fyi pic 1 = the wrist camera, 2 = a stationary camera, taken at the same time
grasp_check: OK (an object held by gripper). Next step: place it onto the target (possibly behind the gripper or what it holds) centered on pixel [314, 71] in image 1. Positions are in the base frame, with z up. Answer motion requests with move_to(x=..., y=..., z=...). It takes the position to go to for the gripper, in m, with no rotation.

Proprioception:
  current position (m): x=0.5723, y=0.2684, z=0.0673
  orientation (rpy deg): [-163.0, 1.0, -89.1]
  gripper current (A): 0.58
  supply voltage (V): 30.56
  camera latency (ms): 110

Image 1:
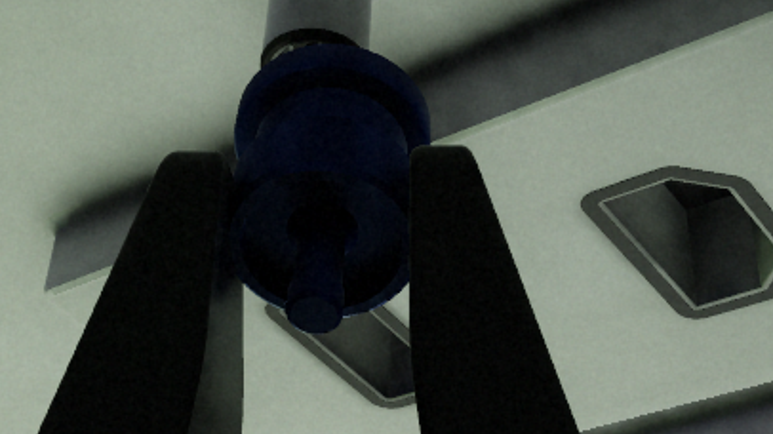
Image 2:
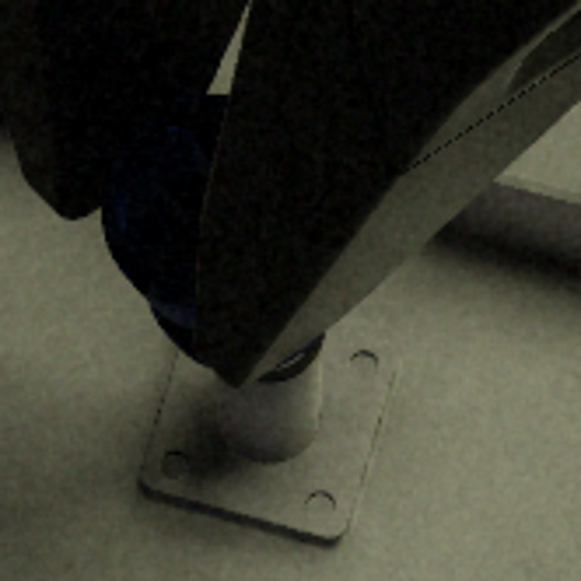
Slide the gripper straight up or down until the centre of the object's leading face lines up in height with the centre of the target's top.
move_to(x=0.5723, y=0.2684, z=0.0621)
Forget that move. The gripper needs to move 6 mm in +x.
move_to(x=0.5783, y=0.2684, z=0.0673)
